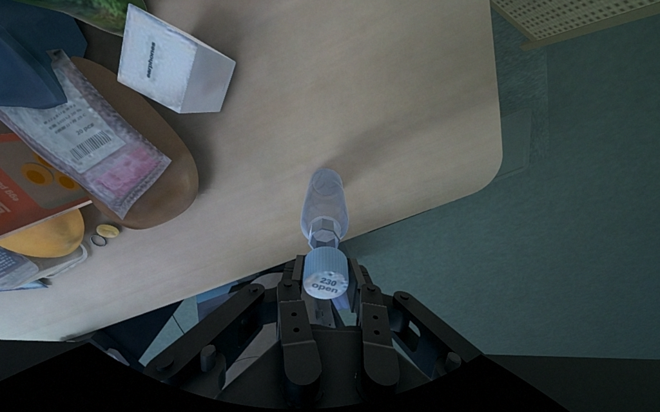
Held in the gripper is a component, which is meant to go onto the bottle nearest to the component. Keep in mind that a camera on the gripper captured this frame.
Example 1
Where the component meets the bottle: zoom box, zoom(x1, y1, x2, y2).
zoom(290, 200, 390, 300)
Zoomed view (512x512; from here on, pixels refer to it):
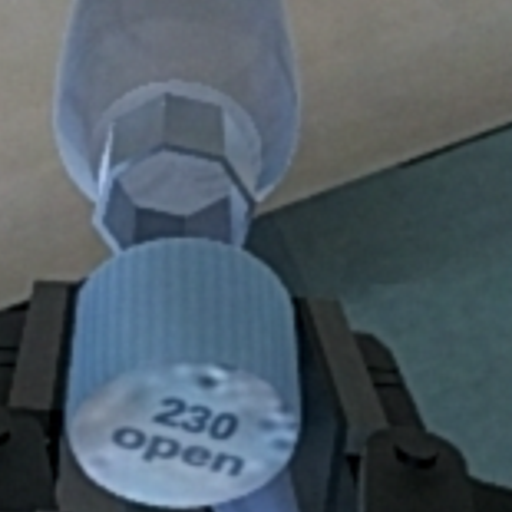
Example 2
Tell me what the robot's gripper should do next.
Swing the component's rear end 8° closer to the camera, pivoting on its leading end. Shift the component 2 mm left and 2 mm closer to the camera. Then push it straight on.
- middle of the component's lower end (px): (182, 316)
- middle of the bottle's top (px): (174, 213)
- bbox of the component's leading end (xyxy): [72, 234, 292, 390]
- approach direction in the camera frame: [-0.01, -0.41, 0.91]
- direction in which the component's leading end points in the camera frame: [-0.02, -0.54, 0.84]
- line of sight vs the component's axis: 47°
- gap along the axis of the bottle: 25 mm
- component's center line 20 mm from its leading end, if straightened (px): (181, 409)
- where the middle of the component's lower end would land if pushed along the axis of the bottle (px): (183, 224)
